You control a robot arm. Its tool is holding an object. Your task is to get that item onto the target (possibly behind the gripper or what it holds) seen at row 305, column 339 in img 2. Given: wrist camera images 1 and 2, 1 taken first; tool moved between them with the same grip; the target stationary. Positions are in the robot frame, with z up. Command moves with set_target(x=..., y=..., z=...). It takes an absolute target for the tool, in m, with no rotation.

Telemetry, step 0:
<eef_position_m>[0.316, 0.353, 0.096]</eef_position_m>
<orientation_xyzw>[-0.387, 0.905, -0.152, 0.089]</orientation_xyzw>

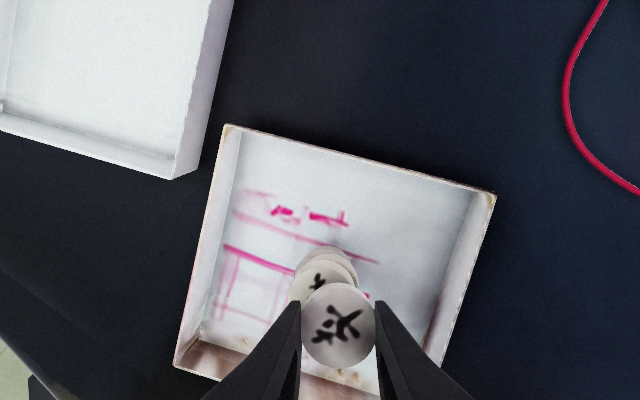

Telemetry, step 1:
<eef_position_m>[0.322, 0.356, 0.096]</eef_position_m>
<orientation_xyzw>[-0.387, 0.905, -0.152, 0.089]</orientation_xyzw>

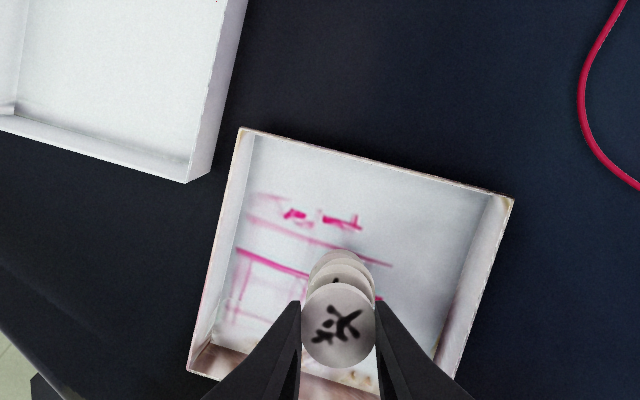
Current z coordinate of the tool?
0.096

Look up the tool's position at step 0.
[0.316, 0.353, 0.096]

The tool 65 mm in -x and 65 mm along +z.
set_target(x=0.257, y=0.356, z=0.161)
